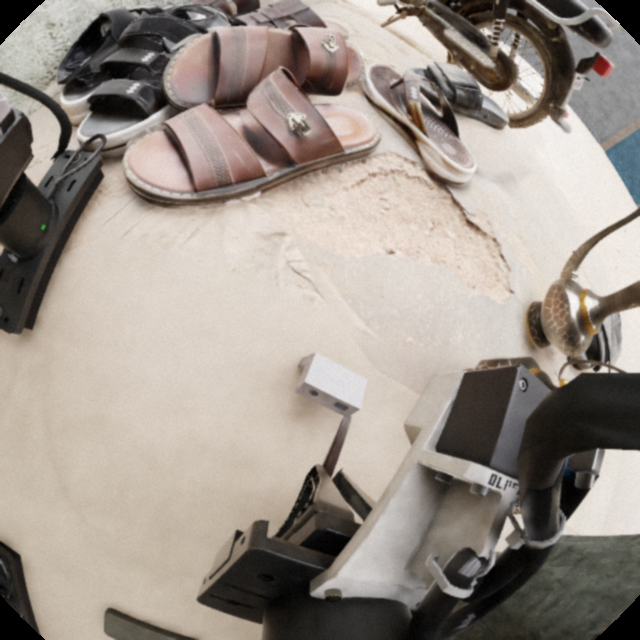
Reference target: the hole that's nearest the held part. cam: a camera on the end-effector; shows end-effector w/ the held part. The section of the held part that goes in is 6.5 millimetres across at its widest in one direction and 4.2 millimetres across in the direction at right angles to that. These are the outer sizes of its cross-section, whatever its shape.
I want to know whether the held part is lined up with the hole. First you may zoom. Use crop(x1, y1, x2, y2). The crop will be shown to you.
crop(300, 380, 400, 480)
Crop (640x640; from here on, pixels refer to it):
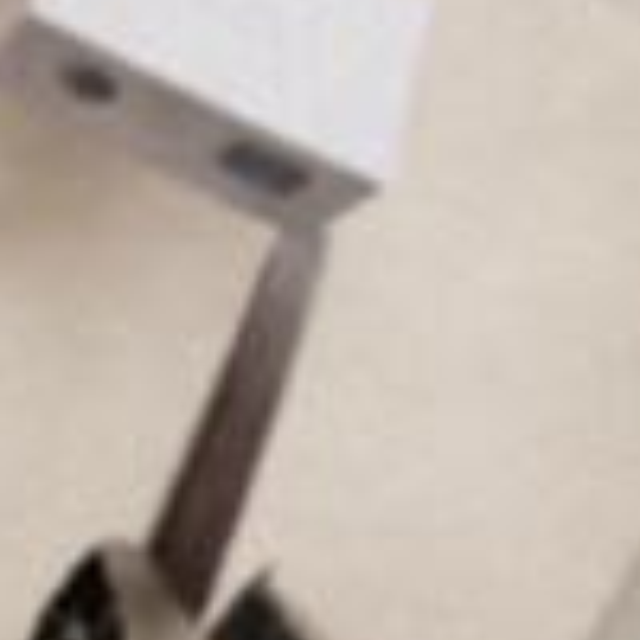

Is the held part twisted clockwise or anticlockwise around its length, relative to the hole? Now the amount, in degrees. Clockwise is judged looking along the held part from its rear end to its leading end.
Unclear from this view: somewhere between 6° clockwise and 44° anticlockwise. A closer look or another angle would help.

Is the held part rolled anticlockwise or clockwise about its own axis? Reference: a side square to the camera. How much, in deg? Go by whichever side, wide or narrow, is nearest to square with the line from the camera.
Can't tell exactly from this view: probably between 22° clockwise and 28° anticlockwise. A closer look or another angle would help.

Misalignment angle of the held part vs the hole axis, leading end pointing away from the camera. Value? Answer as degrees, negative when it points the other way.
-13

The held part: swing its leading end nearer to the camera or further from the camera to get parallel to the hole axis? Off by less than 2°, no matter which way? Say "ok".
further

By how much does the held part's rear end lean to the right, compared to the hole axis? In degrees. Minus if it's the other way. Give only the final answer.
-5

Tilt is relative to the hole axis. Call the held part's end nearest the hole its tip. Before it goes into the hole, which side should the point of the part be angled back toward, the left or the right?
It should be angled back toward the left.

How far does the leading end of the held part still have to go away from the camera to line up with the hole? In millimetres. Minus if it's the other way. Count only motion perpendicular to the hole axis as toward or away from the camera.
-2.0

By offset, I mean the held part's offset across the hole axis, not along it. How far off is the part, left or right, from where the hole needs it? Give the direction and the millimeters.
6.7 mm right
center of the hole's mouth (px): [261, 169]
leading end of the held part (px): [309, 225]
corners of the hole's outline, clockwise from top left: [205, 162], [238, 137], [317, 175], [283, 198]
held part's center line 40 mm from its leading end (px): [178, 566]
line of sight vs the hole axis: 61°
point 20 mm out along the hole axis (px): [215, 328]
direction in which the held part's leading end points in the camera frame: [0.37, -0.78, 0.51]
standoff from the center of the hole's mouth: 4.3 mm
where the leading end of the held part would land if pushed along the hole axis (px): [318, 192]
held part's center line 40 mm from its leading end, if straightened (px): [217, 562]
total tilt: 14°
